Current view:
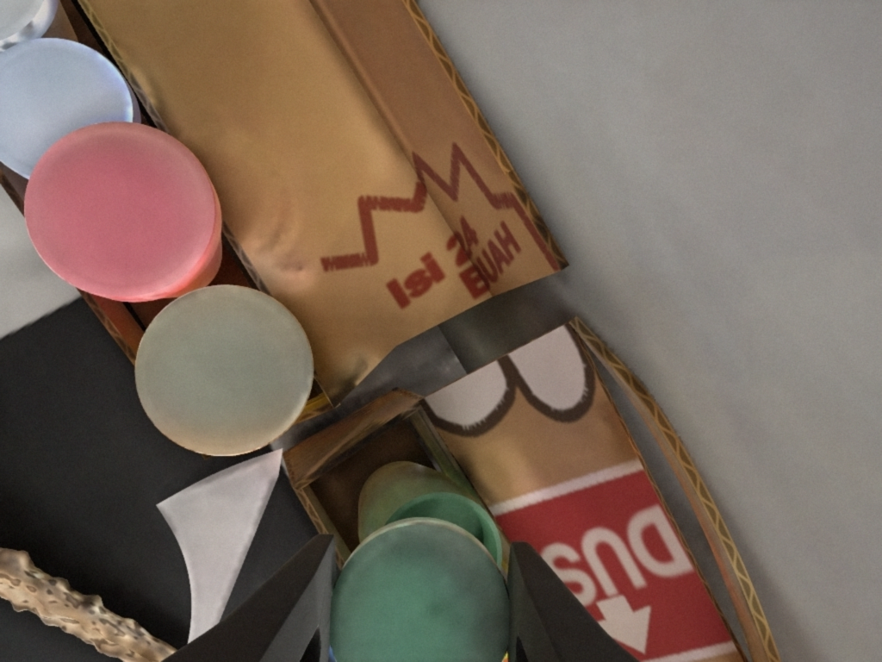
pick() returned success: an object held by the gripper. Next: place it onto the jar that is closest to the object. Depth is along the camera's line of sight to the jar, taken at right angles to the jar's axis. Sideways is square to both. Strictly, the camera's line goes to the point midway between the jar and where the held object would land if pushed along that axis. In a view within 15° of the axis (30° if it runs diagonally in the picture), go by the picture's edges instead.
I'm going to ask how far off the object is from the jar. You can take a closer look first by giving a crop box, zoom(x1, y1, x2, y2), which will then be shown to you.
zoom(240, 322, 580, 662)
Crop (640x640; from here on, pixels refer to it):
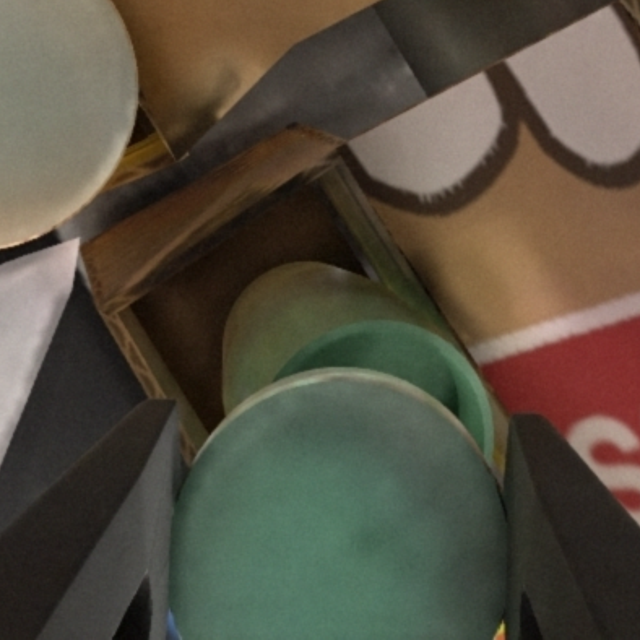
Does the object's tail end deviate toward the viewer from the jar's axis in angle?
yes
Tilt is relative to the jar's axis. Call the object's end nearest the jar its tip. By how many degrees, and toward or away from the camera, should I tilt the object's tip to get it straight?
13 degrees, toward the camera.
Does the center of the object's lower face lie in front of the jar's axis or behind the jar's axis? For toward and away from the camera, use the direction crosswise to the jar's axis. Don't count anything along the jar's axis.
behind
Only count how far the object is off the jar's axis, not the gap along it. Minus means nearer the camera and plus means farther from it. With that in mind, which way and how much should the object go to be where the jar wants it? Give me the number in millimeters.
-2.4 mm
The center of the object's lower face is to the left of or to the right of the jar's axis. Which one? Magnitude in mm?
left, 7.1 mm
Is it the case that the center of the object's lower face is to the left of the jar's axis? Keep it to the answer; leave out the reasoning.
yes
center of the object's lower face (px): (340, 534)
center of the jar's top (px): (374, 445)
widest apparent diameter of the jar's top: 257 px
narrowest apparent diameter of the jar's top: 237 px
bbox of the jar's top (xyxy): [250, 320, 493, 572]
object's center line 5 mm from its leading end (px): (339, 547)
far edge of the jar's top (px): (435, 550)
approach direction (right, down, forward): [-0.22, 0.03, 0.98]
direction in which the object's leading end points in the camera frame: [-0.02, 0.17, 0.99]
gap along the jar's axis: 7.5 mm
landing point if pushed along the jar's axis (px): (326, 506)
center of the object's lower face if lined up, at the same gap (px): (391, 469)
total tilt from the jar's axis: 14 degrees
